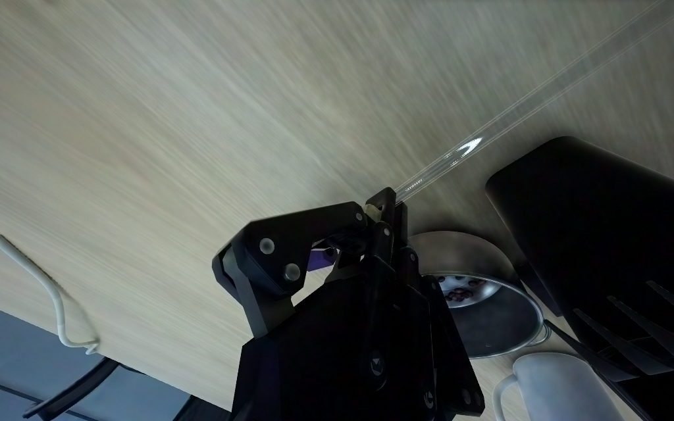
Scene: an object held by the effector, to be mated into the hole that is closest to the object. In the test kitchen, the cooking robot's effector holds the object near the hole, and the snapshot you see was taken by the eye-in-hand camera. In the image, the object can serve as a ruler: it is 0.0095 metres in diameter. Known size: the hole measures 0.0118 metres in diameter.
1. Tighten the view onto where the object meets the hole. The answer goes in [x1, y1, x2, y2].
[280, 200, 380, 300]
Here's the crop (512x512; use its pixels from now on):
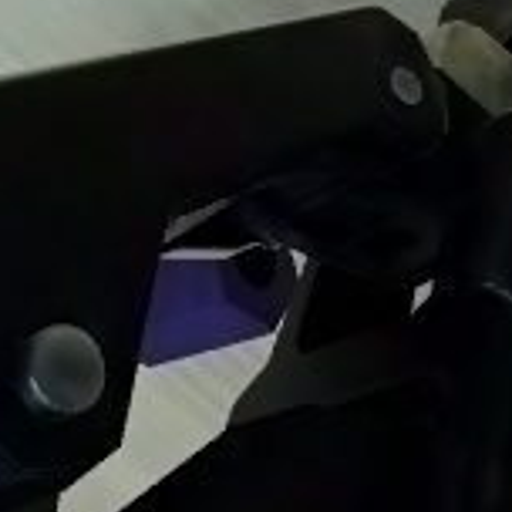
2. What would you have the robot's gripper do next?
Swing the object's back end 14° down in the image and 4° farther from the camera, pivoting on its leading end. Shift the object 3.9 mm down in the image and 1.1 mm closer to the camera. Then guide it straight in.
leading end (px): (260, 222)
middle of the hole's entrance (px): (253, 251)
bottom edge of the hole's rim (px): (265, 288)
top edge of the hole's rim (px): (242, 213)
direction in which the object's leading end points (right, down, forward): [-0.69, 0.54, 0.47]
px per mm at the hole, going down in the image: 6.6
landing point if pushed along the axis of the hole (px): (250, 225)
